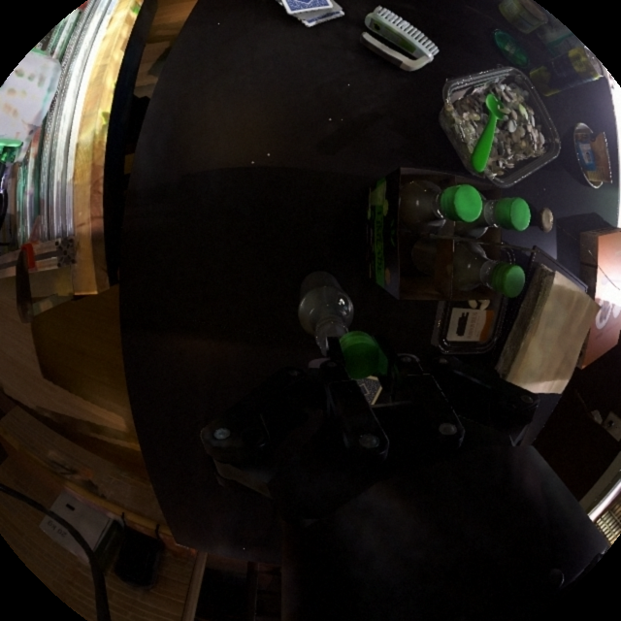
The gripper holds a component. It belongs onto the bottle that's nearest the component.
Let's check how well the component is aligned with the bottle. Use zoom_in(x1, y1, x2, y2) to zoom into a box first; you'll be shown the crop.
zoom_in(280, 290, 390, 400)
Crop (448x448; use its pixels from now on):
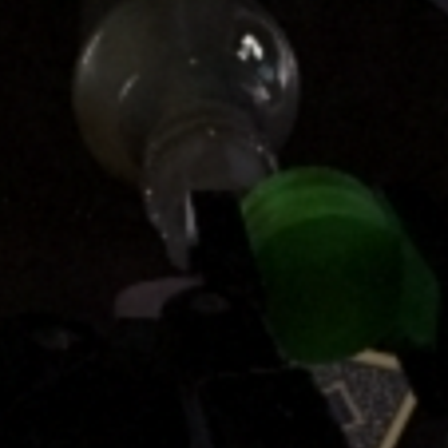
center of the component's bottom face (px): x=305, y=239
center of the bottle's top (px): x=222, y=228
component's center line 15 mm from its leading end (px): x=323, y=285
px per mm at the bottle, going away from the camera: 5.5
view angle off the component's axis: 28°
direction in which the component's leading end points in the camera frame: [-0.02, -0.31, 0.95]
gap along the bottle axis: 7.6 mm
